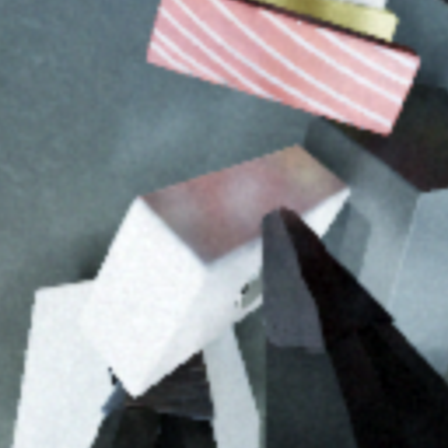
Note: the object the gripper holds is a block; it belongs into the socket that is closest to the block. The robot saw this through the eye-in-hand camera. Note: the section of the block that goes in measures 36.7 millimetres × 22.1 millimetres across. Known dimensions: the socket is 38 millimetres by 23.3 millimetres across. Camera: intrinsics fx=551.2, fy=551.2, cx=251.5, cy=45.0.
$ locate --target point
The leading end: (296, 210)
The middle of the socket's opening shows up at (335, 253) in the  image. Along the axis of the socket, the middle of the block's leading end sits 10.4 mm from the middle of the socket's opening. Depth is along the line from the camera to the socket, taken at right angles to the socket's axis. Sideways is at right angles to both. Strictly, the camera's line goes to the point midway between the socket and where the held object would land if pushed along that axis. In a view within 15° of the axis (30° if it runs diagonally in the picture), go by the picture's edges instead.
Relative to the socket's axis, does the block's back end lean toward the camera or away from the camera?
Toward
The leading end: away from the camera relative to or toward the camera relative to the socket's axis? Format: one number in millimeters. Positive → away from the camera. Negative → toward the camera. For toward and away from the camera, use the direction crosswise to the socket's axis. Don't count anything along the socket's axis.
0.5
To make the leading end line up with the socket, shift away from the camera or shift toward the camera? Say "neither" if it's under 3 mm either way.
neither
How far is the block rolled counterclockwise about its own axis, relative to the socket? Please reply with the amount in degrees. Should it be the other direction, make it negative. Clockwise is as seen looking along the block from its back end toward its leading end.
-12.6
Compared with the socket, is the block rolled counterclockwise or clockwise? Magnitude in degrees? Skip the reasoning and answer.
Clockwise, 12.6°
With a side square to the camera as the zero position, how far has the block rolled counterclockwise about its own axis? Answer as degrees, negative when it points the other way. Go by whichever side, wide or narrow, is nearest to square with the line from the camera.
25.6
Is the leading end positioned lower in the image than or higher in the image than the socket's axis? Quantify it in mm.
Higher, 14.7 mm
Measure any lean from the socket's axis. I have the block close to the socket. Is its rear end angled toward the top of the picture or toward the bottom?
Bottom
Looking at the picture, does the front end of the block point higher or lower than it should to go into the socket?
higher
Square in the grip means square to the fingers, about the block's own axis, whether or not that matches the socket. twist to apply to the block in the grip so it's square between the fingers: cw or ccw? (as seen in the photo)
cw
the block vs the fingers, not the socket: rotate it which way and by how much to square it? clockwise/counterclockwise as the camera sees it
clockwise, 18.7°
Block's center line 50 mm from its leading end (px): (196, 265)
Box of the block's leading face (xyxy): [246, 142, 353, 278]
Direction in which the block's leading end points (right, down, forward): [0.54, -0.01, 0.84]
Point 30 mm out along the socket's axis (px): (251, 273)
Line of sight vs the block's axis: 32.7°
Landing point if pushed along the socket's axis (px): (323, 206)
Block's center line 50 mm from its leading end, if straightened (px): (142, 238)
